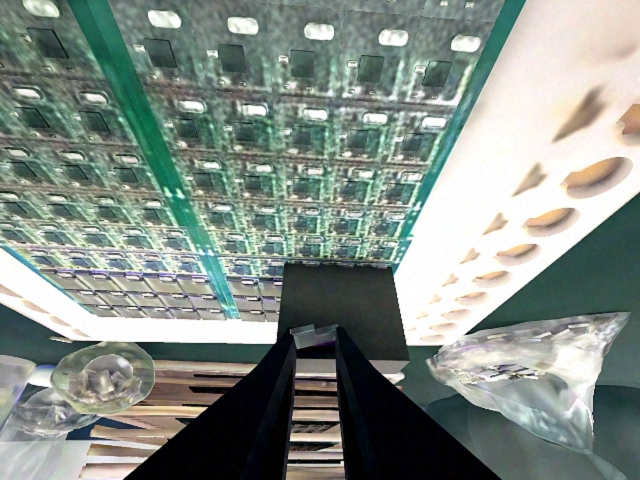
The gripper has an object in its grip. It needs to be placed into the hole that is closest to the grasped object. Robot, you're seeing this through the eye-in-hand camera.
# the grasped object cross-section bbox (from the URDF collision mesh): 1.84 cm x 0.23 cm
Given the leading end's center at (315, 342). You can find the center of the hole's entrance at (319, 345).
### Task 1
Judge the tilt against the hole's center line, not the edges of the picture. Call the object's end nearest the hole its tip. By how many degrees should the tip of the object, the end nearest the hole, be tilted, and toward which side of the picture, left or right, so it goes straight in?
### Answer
3° to the left
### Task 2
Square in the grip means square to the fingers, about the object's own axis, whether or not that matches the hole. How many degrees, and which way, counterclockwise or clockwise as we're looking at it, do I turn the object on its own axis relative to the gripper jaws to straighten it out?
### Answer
12 degrees clockwise
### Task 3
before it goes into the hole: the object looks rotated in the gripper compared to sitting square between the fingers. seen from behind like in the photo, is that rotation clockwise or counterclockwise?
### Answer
counterclockwise
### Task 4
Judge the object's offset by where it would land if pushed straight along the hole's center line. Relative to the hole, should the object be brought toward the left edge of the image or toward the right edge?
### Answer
It should be brought toward the right edge.
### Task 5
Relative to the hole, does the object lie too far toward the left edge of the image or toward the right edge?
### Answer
It lies too far toward the left edge.
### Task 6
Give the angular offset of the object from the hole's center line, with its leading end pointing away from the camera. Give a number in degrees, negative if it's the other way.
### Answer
4
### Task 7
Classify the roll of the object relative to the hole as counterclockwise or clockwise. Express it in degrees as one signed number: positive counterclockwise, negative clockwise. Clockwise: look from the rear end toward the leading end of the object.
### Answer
13
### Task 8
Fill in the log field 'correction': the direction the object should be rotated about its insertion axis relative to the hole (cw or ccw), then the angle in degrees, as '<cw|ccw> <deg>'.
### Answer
cw 13
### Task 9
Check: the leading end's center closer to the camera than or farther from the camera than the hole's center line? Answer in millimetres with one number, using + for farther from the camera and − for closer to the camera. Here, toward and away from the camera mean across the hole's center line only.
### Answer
-2.8
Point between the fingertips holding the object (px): (315, 338)
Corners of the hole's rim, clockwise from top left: (295, 337), (343, 338), (343, 352), (294, 351)
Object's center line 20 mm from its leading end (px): (315, 327)
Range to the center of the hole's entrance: 13.6 cm
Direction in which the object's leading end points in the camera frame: [0.00, 0.58, 0.81]
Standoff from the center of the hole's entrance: 11.4 mm
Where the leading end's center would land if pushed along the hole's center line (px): (314, 350)
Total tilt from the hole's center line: 5°
